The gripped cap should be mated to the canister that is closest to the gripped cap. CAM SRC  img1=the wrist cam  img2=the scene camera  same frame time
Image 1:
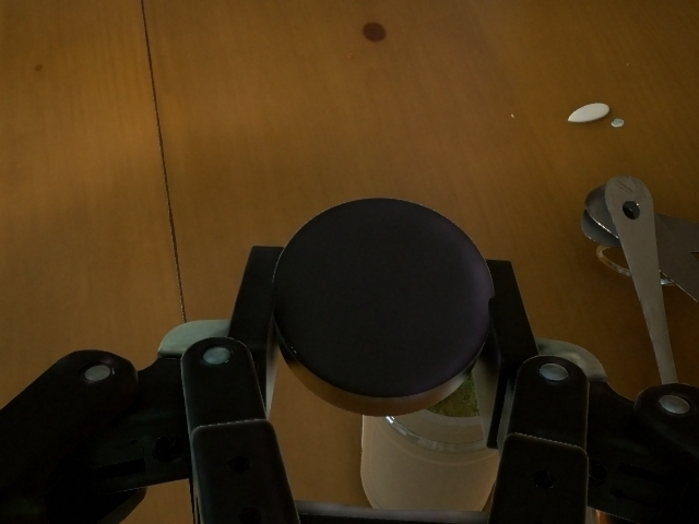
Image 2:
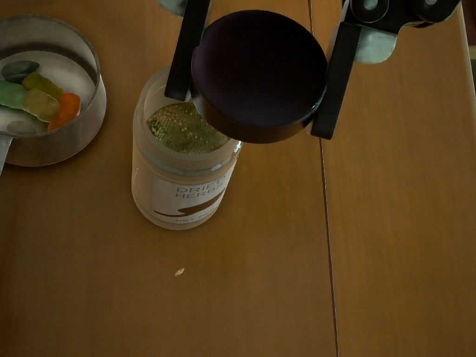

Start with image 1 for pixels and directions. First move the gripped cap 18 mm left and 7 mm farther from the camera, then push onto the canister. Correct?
Not yet. That move goes the wrong way. Tilt the gripped cap's upper end 2° left and 5° farther from the camera, pivoting on its lower end. Shift the gripped cap 18 mm right and 7 mm farther from the camera. Then guide it straight on.
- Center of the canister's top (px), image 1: (455, 349)
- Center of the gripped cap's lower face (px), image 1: (379, 315)
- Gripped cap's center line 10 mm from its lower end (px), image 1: (382, 293)
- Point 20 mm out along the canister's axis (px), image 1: (466, 305)
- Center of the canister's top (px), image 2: (192, 109)
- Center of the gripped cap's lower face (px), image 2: (255, 85)
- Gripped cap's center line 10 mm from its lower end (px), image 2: (260, 68)
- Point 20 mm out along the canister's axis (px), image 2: (197, 84)
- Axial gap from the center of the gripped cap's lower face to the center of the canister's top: 22 mm
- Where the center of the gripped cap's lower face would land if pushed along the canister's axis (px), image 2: (245, 112)
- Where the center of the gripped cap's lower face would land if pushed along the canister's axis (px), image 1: (376, 363)
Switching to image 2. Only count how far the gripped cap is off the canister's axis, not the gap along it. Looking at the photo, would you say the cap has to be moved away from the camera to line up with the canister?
No
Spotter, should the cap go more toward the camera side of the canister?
Yes
